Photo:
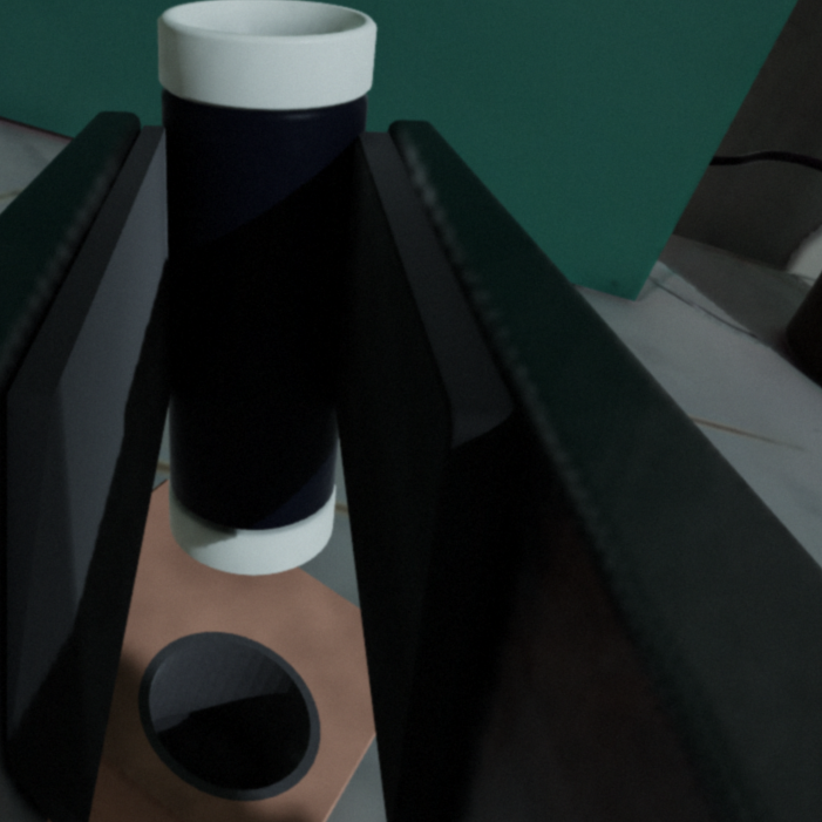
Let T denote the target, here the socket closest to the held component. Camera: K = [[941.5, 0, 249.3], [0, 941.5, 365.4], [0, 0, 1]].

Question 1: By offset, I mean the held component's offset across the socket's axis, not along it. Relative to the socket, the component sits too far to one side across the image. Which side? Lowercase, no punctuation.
left
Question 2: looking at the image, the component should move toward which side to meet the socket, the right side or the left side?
the right side
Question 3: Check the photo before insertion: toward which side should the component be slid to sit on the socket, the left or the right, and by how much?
The right, 7.1 mm
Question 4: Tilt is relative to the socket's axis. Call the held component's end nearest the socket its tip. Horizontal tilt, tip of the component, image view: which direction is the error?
Right
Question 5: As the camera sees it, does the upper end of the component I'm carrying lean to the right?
No
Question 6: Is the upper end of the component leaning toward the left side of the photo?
Yes
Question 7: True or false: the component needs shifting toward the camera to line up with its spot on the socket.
True
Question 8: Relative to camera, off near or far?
Far
